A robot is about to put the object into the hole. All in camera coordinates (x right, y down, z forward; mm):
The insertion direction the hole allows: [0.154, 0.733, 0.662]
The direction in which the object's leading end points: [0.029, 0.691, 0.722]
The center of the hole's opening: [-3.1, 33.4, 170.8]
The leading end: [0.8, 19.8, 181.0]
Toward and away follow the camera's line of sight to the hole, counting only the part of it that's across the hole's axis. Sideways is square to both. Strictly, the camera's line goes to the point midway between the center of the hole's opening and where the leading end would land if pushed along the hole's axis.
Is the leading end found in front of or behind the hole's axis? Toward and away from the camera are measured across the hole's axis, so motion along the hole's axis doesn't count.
Behind

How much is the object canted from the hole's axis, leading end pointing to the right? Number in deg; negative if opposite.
-6

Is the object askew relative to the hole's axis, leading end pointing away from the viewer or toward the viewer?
Away

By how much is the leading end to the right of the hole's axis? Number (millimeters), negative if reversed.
+7.5
